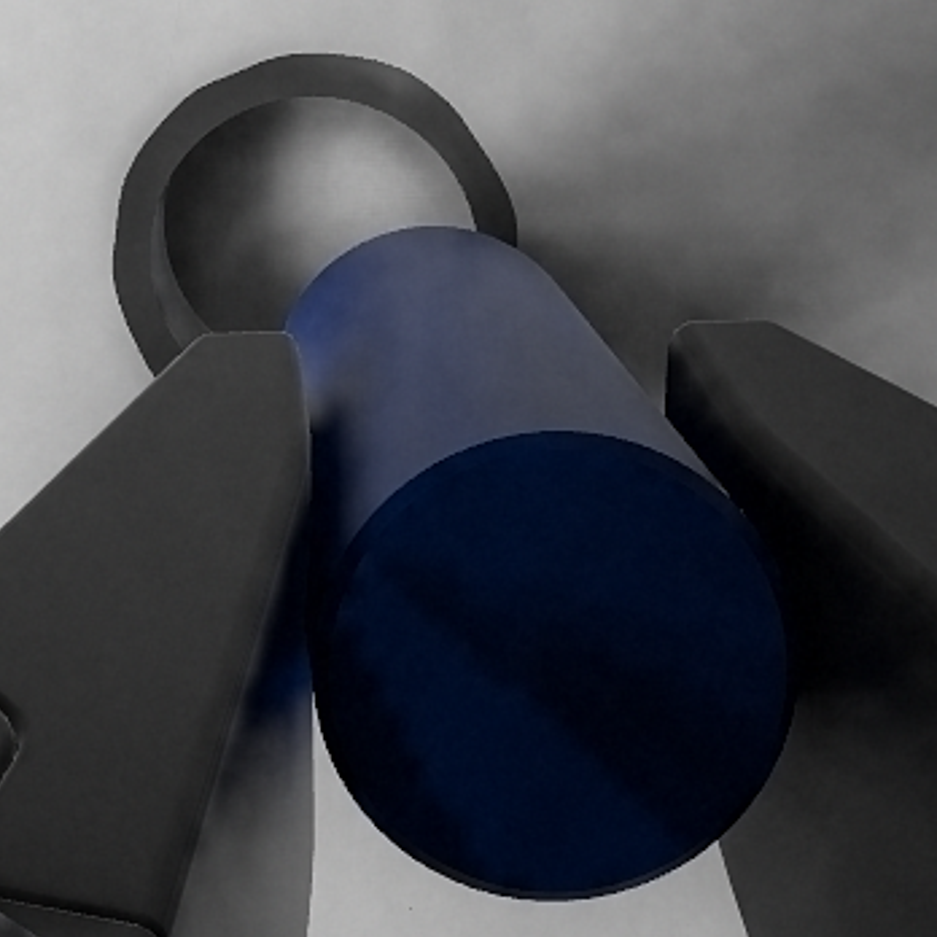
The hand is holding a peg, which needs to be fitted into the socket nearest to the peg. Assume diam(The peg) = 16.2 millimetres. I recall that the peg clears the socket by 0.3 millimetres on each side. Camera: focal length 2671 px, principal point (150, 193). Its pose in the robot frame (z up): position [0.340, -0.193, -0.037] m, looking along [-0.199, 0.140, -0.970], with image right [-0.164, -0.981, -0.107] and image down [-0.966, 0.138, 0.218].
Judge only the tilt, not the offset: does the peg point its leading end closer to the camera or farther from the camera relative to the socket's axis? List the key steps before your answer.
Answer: Leading end at (431, 380)
30 mm back along its center line: (494, 528)
If it were straight, that would be at (427, 593)
The difference has a component of 69.8 px closer to the camera
At about 23.47 px/mm, that's 69.8 / 23.47 = 3.0 mm
Its rear end leans asin(3.0 / 30) = 6° that way, so its leading end points farther from the camera
Answer: Farther
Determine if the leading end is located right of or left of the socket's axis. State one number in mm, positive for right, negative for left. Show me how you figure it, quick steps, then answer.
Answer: Leading end at (431, 380), socket at (312, 258)
Gap along the axis ≈ 2.8 mm
Pushed straight in, it lands at (431, 365)
Its miss has a component of 129.2 px right
Scale that way ≈ 19.24 px/mm
Offset = 129.2 / 19.24 = 6.7 mm
Answer: 6.7
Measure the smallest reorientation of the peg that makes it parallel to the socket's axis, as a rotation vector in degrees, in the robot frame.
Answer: [-6, -4, 0]
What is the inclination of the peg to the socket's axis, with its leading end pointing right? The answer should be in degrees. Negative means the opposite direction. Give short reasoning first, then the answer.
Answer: Leading end at (431, 380)
30 mm back along its center line: (494, 528)
If it were straight, that would be at (427, 593)
The difference has a component of 60.2 px right
At about 25.02 px/mm, that's 60.2 / 25.02 = 2.4 mm
Its rear end leans asin(2.4 / 30) = 5° that way, so its leading end points left
Answer: -5
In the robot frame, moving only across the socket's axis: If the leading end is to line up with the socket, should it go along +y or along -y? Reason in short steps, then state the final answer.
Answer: Move right ≈ -6.7 mm, along [-0.24, -0.97, 0.00]
Move farther from the camera ≈ -5.1 mm, along [-0.97, 0.24, 0.00]
y: -6.7 × -0.97 + -5.1 × 0.24 = 5.3 mm
Answer: +y
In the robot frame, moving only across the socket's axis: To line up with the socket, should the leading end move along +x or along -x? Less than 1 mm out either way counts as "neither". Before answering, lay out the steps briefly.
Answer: Move right ≈ -6.7 mm, along [-0.24, -0.97, 0.00]
Move farther from the camera ≈ -5.1 mm, along [-0.97, 0.24, 0.00]
x: -6.7 × -0.24 + -5.1 × -0.97 = 6.6 mm
Answer: +x
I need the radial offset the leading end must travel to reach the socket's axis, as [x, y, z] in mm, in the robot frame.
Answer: [6.6, 5.3, 0.0]
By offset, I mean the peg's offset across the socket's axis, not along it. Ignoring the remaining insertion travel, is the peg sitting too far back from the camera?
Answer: Yes.
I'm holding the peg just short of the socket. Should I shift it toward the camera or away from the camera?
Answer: I should shift it toward the camera.
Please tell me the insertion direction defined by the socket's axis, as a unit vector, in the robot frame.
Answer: [0.00, 0.00, -1.00]
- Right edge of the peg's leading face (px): (588, 395)
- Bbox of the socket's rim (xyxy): [151, 97, 476, 414]
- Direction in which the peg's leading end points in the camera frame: [0.02, -0.13, 0.99]
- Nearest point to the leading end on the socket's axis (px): (310, 271)
